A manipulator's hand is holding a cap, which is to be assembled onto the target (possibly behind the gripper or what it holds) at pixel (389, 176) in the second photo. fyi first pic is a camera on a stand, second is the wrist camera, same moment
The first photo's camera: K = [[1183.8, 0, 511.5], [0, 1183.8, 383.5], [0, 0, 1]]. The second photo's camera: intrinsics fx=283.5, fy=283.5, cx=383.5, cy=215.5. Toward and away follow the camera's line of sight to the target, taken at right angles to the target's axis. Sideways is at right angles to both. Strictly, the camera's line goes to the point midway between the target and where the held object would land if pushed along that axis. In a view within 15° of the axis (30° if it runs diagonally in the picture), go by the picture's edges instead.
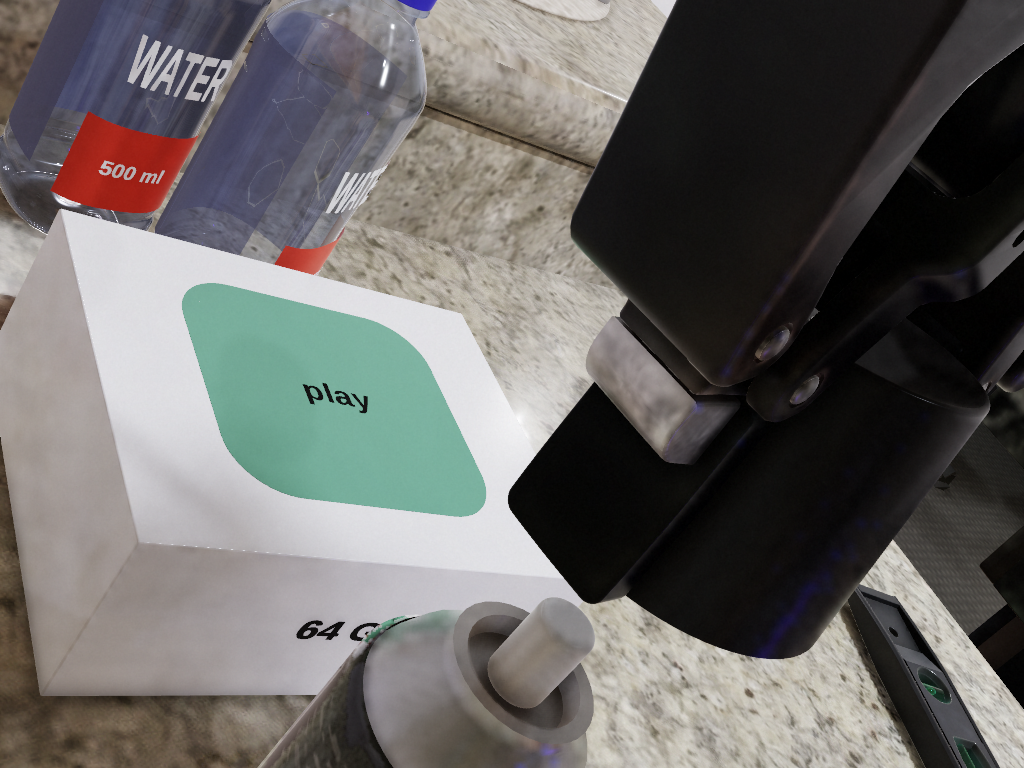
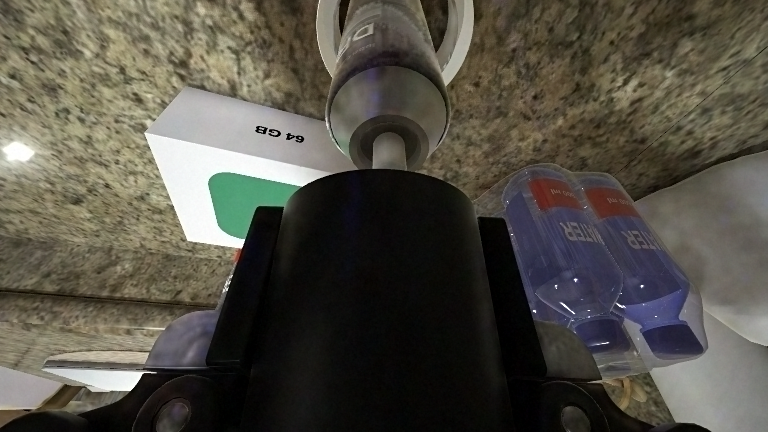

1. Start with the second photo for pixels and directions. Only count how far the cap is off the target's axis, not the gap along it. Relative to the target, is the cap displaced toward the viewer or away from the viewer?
Toward the viewer
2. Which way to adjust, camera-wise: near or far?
Far.
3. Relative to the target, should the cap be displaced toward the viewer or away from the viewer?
Away from the viewer
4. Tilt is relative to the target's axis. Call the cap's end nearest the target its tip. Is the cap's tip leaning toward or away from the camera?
It's leaning toward the camera.
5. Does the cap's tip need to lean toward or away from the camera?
It needs to lean away from the camera.
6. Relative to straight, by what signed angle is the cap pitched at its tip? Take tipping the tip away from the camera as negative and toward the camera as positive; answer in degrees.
+10°
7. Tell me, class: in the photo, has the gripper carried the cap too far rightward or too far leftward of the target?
It has carried it too far leftward.
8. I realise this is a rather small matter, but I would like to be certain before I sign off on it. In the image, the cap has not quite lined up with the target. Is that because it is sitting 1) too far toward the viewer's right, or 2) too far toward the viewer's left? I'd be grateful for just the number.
2
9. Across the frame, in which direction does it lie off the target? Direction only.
left
